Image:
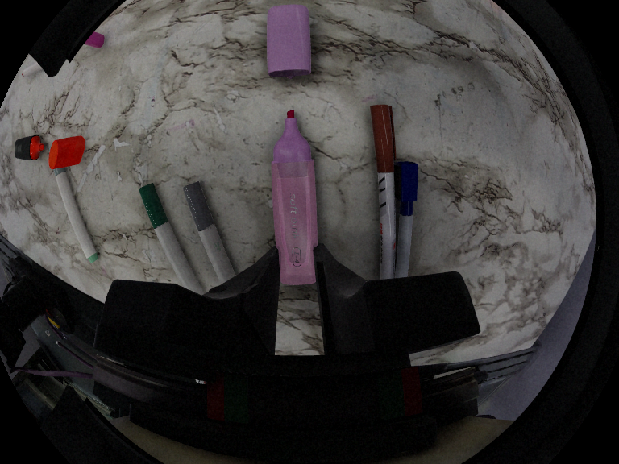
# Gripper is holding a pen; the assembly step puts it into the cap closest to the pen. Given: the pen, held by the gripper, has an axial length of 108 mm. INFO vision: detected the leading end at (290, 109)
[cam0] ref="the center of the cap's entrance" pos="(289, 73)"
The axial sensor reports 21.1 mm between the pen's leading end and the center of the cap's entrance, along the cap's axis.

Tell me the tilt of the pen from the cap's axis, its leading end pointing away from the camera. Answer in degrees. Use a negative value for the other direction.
+7
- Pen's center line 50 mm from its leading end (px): (294, 193)
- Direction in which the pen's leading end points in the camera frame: [-0.04, -0.95, -0.30]
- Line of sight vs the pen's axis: 77°
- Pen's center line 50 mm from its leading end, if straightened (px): (294, 191)
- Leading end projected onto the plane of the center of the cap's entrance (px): (289, 75)
